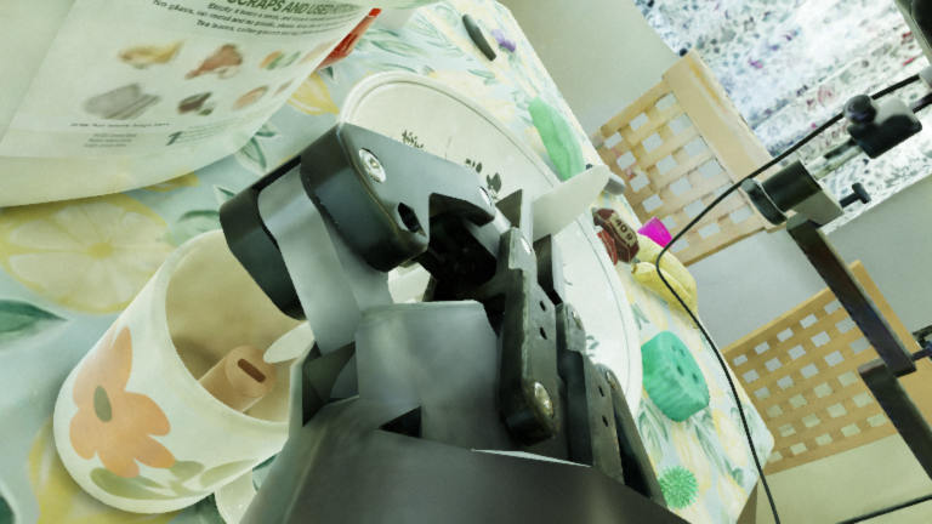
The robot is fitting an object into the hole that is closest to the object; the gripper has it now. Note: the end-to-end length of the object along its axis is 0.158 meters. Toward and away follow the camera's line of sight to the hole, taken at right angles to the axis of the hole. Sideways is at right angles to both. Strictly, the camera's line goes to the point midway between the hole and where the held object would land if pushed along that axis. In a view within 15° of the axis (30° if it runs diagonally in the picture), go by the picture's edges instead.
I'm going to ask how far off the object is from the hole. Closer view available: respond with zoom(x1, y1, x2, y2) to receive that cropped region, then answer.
zoom(200, 300, 330, 430)
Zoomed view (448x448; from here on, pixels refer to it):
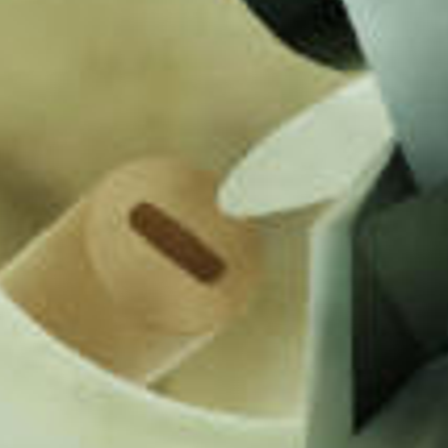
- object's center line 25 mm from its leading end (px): (368, 131)
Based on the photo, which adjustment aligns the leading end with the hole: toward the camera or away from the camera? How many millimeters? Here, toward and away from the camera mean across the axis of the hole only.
toward, 0.4 mm
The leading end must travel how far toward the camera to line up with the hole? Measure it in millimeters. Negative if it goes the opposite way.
+0.4
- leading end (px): (222, 206)
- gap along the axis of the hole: 10.2 mm
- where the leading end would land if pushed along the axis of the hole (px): (179, 241)
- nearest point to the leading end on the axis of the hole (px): (219, 208)
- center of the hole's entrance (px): (176, 243)
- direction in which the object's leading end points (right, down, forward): [-0.81, 0.42, 0.41]
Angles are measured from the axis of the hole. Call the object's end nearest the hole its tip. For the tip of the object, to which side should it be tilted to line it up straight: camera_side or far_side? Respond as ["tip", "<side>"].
["tip", "far_side"]
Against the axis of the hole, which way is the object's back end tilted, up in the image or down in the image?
down
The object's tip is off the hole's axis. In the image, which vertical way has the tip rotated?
Up
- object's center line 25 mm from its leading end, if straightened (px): (335, 113)
